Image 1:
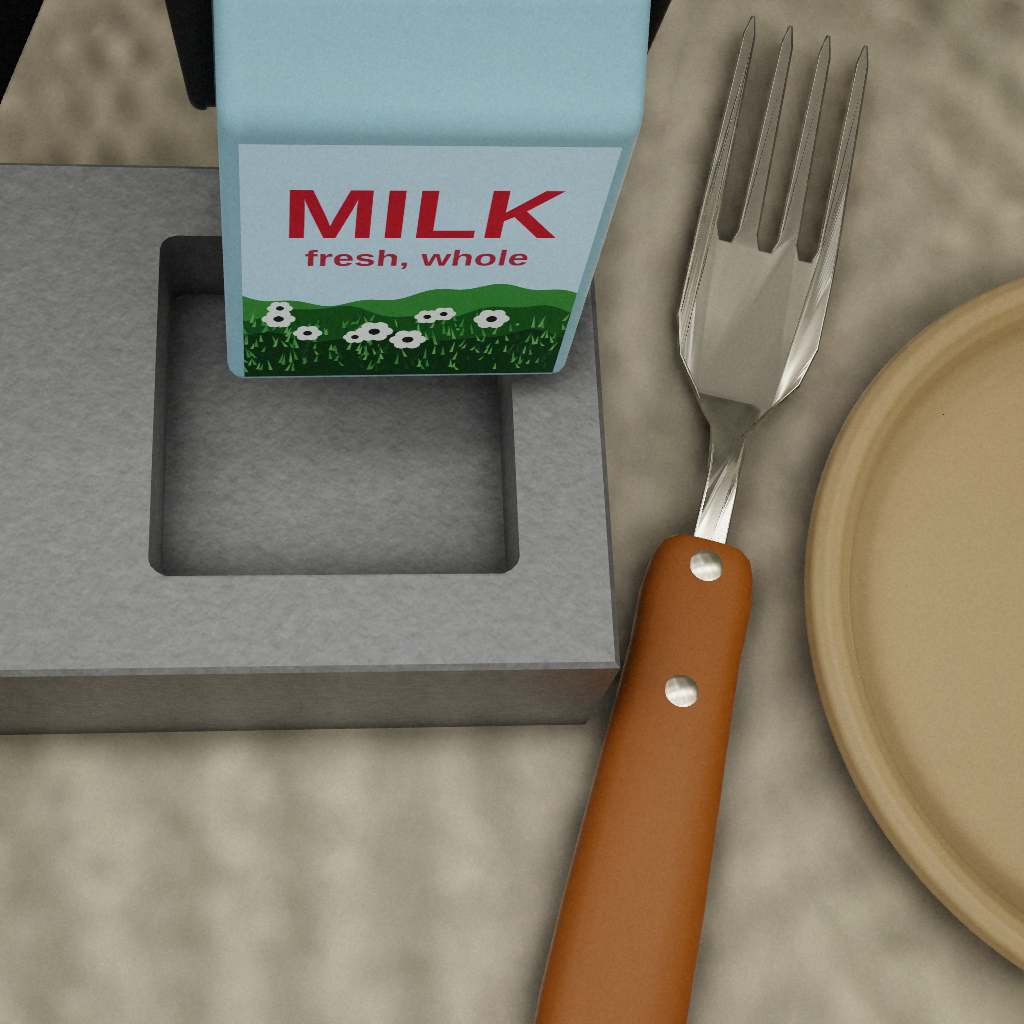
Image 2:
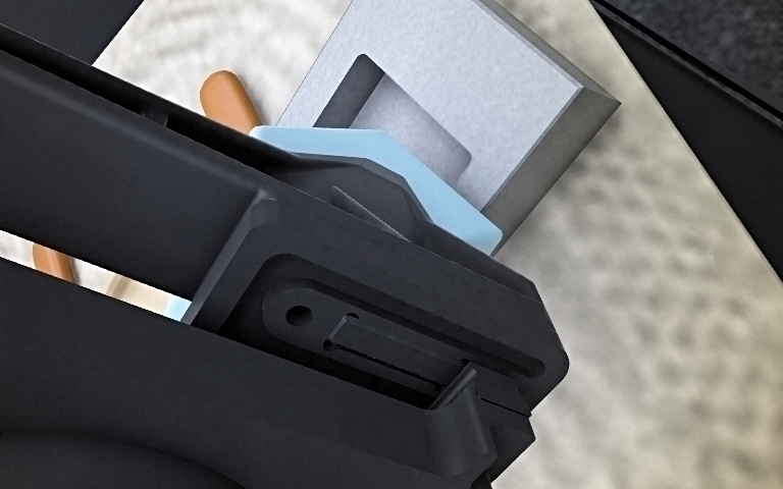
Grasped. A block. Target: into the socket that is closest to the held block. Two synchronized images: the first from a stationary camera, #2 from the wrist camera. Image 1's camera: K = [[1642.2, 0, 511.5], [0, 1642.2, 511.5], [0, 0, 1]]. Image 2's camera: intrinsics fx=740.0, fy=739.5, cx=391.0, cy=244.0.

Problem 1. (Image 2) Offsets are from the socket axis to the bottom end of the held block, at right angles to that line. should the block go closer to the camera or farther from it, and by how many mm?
farther from the camera, 14.0 mm
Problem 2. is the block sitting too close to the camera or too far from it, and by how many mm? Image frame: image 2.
too close to the camera, 14.0 mm
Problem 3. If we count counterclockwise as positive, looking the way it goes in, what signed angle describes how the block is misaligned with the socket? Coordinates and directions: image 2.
2°
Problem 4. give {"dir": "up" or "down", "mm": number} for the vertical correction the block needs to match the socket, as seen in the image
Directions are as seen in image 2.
{"dir": "up", "mm": 21.7}
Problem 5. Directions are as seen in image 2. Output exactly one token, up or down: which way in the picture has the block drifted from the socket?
down
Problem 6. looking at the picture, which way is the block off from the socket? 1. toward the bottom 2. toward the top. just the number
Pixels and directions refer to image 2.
1
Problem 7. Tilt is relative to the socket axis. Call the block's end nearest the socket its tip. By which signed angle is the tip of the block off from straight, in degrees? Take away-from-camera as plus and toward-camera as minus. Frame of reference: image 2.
+2°
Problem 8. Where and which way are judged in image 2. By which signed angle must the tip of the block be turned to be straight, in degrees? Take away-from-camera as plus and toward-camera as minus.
-2°
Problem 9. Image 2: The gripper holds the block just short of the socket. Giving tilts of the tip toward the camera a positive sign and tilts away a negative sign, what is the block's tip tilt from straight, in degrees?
-2°
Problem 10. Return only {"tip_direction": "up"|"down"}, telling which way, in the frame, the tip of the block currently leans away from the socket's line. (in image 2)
{"tip_direction": "up"}
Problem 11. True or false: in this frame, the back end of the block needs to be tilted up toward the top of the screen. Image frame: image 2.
True
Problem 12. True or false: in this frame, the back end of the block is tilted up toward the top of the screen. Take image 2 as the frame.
False
